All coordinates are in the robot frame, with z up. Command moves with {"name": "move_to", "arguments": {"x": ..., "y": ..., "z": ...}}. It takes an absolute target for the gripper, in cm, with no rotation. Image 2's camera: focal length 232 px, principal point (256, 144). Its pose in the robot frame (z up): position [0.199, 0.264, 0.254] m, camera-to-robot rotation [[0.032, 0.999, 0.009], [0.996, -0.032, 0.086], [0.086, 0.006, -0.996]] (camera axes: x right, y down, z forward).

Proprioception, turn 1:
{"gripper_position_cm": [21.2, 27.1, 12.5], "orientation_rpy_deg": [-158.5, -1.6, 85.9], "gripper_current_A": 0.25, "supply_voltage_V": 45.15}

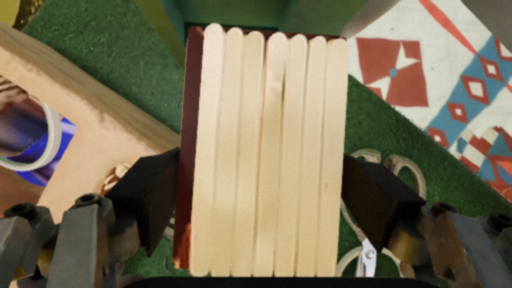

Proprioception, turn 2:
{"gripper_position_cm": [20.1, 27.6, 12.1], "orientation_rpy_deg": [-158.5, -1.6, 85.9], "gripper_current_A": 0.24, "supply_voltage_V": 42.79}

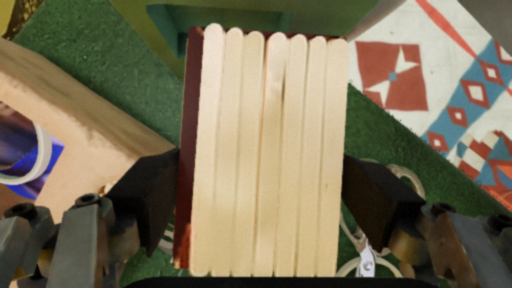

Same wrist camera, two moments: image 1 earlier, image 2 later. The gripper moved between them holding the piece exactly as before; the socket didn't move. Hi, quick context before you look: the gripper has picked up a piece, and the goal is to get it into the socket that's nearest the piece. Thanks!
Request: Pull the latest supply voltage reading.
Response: 42.79 V
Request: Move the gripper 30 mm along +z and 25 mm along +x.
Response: {"name": "move_to", "arguments": {"x": 22.6, "y": 27.6, "z": 15.1}}
